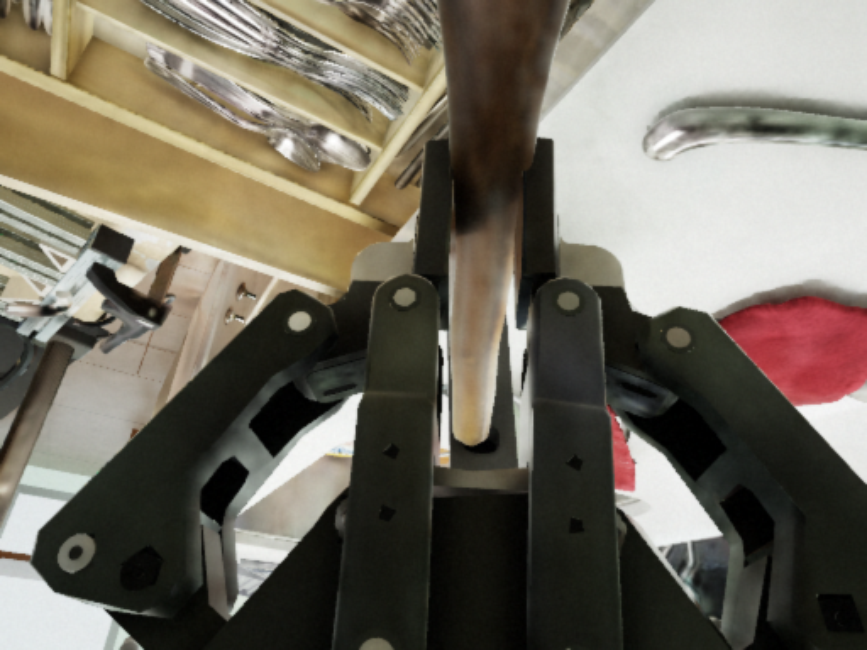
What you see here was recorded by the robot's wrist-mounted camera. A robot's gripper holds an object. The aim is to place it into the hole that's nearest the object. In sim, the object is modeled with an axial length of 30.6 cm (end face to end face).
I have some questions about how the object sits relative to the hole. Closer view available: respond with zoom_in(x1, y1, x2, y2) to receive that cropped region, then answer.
zoom_in(380, 340, 550, 510)
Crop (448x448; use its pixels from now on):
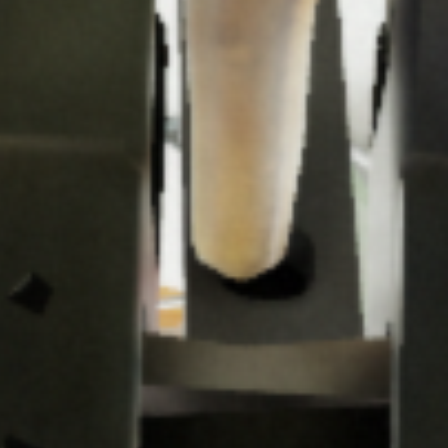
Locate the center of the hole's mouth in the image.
(265, 260)
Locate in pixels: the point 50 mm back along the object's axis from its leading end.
(247, 126)
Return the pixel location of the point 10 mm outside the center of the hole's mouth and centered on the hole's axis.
(268, 239)
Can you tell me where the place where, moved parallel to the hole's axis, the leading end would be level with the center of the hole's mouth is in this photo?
(240, 242)
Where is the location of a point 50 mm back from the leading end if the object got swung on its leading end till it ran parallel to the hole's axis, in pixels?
(250, 120)
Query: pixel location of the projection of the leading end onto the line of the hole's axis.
(265, 260)
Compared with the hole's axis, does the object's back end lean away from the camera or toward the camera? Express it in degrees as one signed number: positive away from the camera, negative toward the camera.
-1
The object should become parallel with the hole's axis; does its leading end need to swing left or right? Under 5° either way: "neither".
neither
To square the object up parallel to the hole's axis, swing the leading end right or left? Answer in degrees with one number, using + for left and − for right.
0
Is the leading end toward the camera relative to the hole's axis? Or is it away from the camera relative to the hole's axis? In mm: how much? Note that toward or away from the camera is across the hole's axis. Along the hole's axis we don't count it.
Away, 2.6 mm
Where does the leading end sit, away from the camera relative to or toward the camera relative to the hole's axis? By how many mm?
Away, 2.6 mm
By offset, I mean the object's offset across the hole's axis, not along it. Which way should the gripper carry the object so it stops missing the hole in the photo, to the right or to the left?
It should carry it to the right.
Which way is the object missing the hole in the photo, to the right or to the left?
It's missing it to the left.
